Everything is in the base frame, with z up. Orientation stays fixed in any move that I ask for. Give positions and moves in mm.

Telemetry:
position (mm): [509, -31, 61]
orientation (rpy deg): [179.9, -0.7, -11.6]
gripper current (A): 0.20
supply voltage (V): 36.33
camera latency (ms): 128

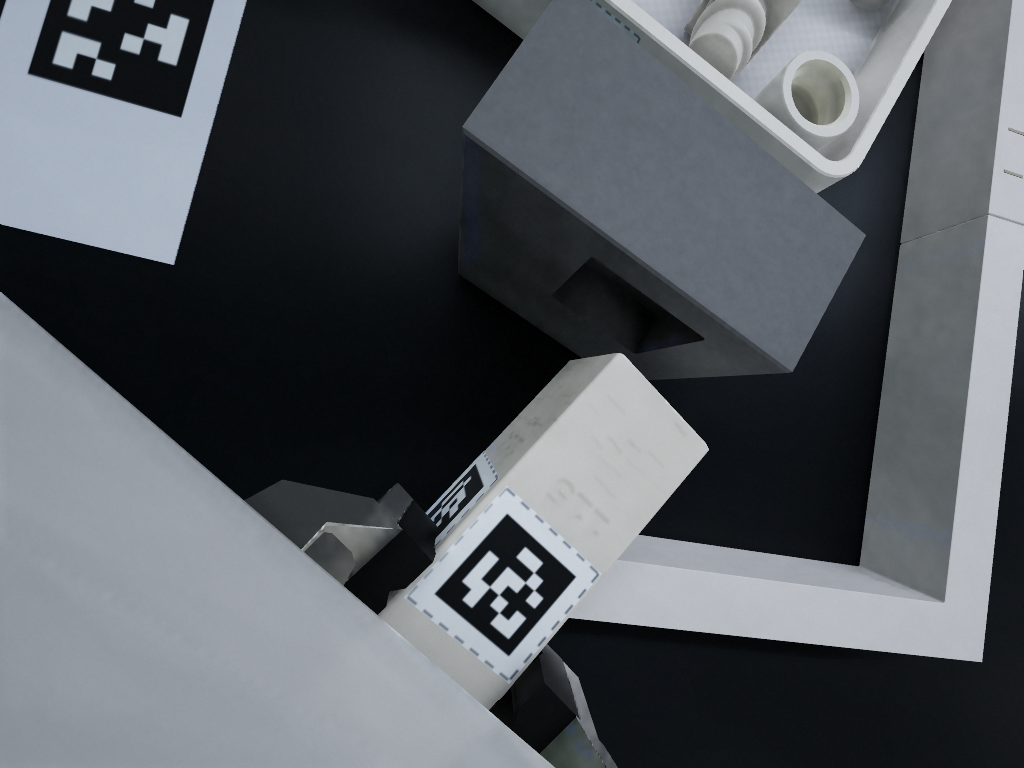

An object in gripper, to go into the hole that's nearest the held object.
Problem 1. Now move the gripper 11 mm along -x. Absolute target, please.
[498, -31, 61]
